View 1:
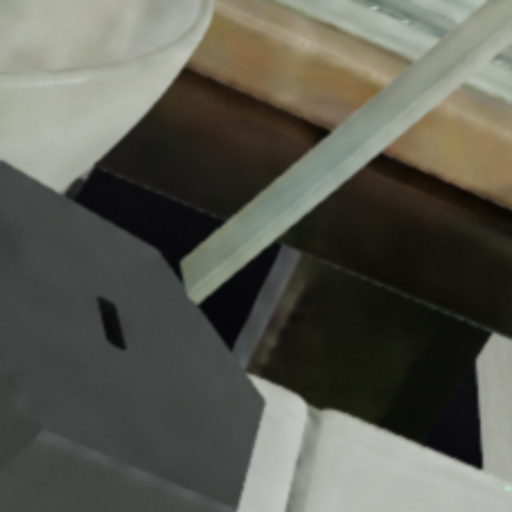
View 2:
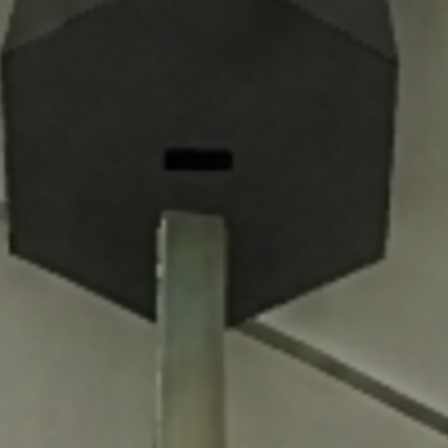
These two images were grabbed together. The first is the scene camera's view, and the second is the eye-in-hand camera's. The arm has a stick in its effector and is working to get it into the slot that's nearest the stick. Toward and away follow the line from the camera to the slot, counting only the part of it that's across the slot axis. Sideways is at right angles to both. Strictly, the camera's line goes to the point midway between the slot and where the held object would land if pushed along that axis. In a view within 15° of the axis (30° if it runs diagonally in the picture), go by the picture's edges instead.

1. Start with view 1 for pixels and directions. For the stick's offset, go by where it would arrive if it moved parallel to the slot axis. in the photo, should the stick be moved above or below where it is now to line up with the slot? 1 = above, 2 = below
1
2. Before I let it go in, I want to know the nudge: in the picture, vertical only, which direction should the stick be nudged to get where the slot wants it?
Up
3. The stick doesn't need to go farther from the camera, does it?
No, it doesn't.
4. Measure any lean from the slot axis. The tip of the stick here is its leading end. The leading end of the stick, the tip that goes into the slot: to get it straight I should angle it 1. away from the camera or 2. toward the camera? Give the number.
1
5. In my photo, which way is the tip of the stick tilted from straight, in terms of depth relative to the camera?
Toward the camera
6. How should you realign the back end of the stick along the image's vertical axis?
Tilt it up
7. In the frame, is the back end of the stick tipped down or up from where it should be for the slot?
down
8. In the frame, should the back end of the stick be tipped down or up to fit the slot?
up
